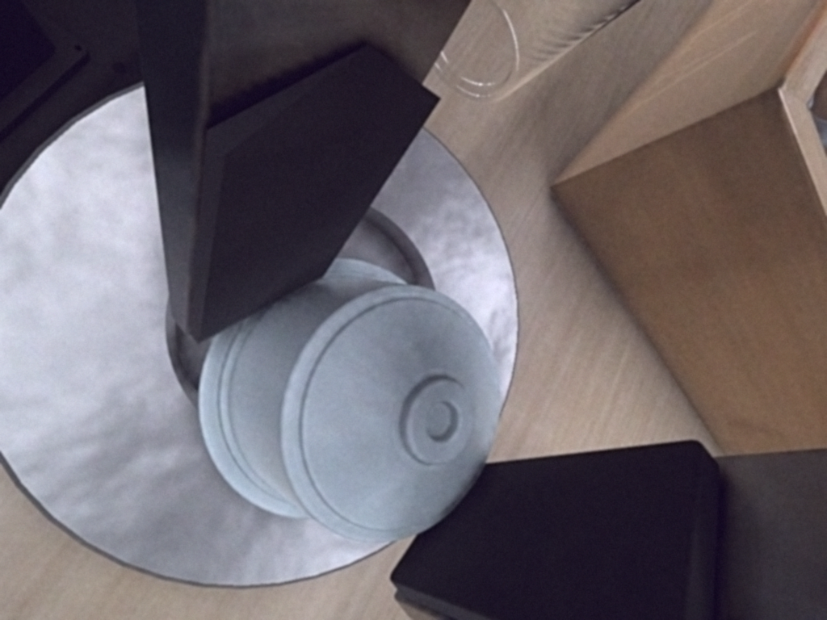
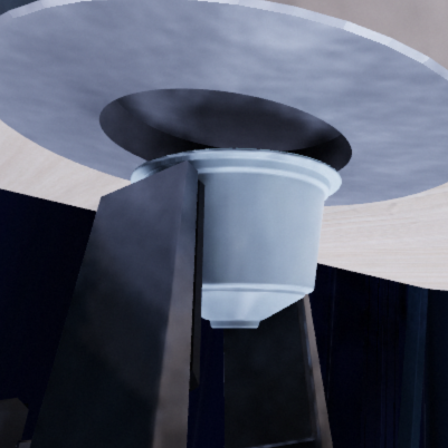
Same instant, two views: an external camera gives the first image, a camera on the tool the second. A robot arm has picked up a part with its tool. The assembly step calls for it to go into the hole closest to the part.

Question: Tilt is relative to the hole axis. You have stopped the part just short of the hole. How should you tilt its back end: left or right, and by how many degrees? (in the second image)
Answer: Left, 7°
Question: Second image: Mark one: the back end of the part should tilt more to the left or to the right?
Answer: left
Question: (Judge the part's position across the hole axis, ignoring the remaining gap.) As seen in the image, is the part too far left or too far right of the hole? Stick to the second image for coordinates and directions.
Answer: Too far right
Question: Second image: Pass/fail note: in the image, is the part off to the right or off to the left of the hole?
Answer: Off to the right
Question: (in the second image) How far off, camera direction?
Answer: 13.3 mm too far from the camera.
